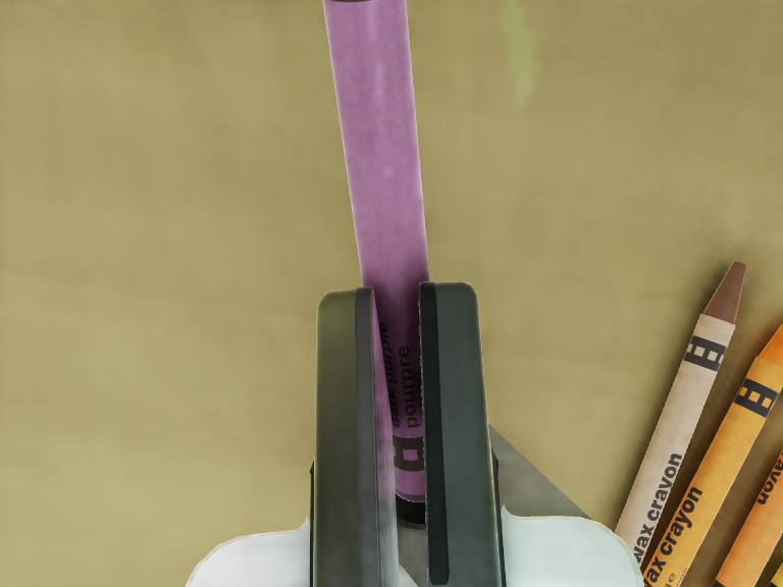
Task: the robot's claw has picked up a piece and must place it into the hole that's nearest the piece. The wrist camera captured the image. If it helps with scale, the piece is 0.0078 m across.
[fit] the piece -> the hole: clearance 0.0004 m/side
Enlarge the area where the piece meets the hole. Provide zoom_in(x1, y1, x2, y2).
zoom_in(270, 327, 530, 587)
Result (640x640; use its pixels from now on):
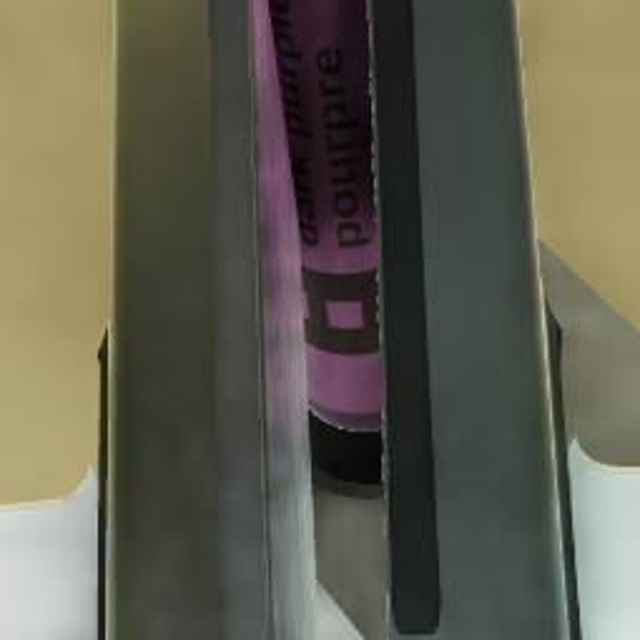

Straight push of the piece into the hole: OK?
Yes. It's lined up and straight, so guide it straight in.
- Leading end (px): [366, 384]
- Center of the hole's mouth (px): [372, 423]
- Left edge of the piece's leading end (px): [300, 391]
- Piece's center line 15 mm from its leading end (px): [343, 188]
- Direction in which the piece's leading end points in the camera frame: [0.10, 0.81, 0.58]
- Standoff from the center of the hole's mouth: 0.003 m
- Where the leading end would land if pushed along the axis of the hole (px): [369, 418]
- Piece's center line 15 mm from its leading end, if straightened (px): [348, 191]
